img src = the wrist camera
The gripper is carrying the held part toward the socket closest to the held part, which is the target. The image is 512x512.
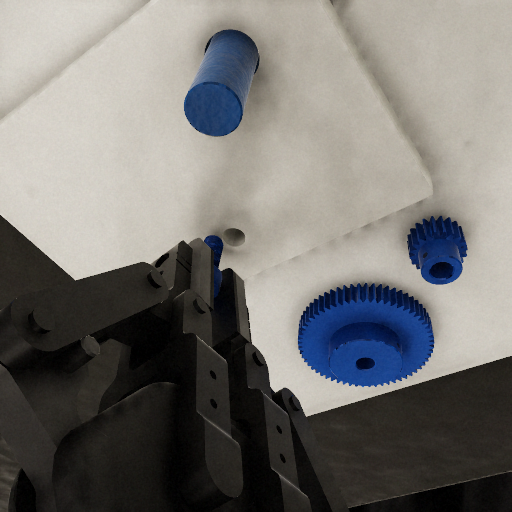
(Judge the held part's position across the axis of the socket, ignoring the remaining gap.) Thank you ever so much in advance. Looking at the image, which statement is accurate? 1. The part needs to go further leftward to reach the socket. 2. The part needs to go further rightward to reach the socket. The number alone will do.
2
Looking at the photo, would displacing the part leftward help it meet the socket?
No
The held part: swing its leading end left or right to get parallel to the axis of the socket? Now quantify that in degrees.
0°
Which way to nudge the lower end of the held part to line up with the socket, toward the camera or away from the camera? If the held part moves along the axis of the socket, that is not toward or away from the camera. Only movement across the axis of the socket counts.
toward
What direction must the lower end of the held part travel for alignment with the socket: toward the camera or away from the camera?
toward
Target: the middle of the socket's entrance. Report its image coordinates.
(233, 237)
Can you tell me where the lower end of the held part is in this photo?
(213, 243)
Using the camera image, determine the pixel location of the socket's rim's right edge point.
(245, 240)
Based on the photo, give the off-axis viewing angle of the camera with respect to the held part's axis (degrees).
39°
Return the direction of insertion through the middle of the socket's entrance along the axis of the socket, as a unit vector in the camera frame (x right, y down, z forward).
[0.11, -0.65, 0.75]
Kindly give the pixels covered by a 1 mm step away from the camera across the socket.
2.0
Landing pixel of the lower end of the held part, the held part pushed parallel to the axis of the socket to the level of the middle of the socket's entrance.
(215, 237)
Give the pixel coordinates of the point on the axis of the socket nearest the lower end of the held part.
(232, 243)
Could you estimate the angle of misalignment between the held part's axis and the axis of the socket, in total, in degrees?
2°
